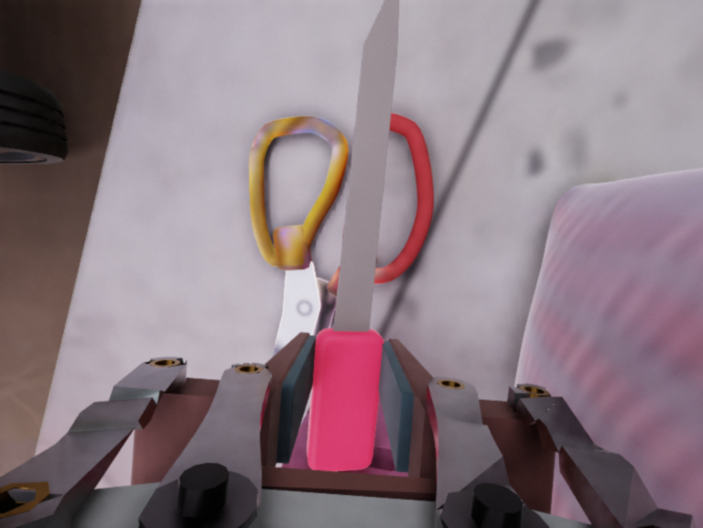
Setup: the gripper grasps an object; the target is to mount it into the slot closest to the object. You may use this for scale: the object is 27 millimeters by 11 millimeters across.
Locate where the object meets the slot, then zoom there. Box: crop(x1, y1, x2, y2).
crop(200, 200, 510, 510)
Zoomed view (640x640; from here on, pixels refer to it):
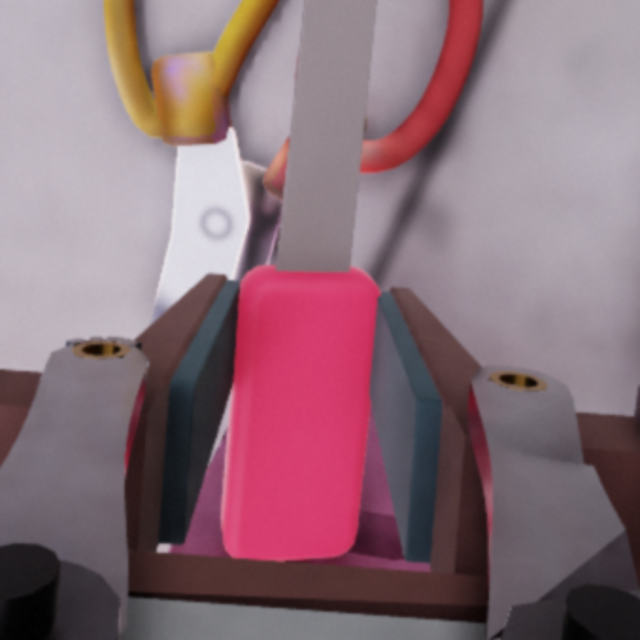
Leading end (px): (286, 546)
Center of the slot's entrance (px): (340, 527)
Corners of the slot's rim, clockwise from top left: (279, 496), (409, 518), (408, 563), (266, 537)
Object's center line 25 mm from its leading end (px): (297, 431)
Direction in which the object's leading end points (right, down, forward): [-0.09, 0.99, 0.14]
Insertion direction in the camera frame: [-0.08, 0.98, 0.18]
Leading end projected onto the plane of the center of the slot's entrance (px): (286, 551)
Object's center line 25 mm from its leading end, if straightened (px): (295, 434)

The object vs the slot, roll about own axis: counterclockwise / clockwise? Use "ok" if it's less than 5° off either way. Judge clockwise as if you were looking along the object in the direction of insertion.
Counterclockwise

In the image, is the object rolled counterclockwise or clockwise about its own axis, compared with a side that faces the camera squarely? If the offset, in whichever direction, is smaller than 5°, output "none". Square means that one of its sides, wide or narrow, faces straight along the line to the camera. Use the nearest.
Counterclockwise

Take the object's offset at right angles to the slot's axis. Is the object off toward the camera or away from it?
toward

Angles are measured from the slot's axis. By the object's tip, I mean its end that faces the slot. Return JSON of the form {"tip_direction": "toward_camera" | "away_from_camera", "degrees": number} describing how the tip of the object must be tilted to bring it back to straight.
{"tip_direction": "away_from_camera", "degrees": 2}

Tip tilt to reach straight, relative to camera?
2° away from the camera.

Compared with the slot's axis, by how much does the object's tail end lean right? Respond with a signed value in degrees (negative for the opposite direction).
1

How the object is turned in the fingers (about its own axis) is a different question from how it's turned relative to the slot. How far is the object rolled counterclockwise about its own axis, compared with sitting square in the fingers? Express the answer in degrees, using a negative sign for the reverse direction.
13
